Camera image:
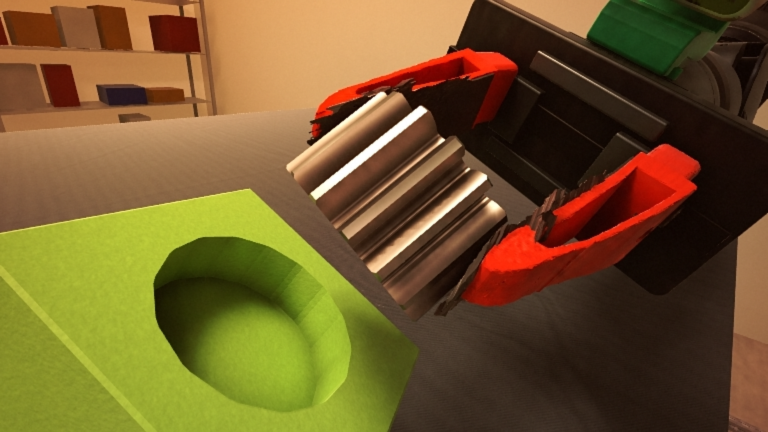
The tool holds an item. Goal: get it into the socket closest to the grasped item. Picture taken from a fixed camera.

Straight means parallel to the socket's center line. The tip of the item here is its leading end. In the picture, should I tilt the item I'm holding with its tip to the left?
No
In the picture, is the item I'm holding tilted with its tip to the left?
Yes
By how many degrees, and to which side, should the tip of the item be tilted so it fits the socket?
11° to the right
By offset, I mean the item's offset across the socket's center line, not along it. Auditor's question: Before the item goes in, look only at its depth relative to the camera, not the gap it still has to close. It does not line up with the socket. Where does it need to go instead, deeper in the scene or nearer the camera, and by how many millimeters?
Nearer the camera, 4 mm
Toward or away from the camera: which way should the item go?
Toward the camera
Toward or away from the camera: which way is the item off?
Away from the camera
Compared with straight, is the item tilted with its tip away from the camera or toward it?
It's tilted with its tip toward the camera.
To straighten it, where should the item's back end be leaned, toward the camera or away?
It should be leaned toward the camera.
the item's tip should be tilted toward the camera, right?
no
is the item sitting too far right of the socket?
yes
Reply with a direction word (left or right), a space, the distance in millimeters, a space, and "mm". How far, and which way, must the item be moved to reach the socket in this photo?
left 5 mm
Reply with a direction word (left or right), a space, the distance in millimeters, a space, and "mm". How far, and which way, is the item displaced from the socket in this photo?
right 5 mm
